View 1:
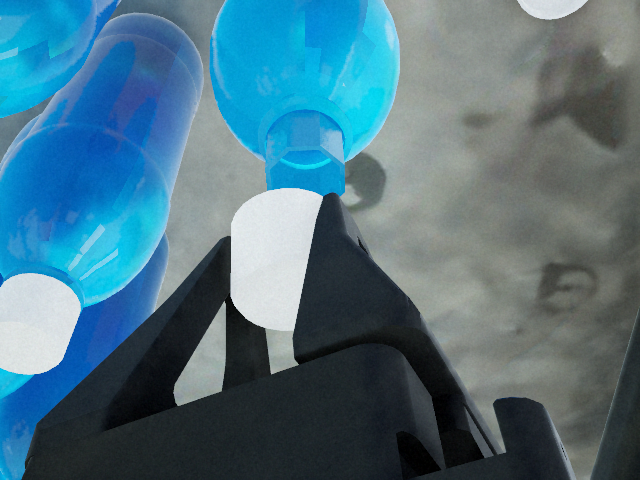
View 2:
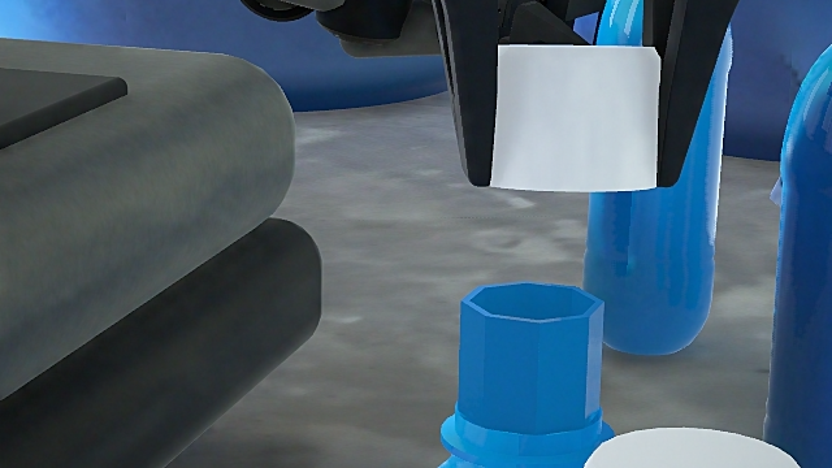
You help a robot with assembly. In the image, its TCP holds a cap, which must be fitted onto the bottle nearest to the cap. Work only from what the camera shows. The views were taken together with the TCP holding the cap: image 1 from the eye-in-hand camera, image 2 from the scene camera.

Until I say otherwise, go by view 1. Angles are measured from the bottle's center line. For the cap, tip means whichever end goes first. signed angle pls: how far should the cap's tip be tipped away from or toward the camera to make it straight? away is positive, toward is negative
+8°
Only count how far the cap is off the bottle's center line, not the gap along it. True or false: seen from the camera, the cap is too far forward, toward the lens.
False
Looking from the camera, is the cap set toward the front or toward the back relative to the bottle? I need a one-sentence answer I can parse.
It is set toward the back.
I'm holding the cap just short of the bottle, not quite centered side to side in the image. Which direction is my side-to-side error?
Leftward.
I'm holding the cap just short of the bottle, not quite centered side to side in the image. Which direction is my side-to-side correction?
Rightward.
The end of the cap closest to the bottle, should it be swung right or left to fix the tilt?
It should be swung right.
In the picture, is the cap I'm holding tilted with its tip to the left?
Yes
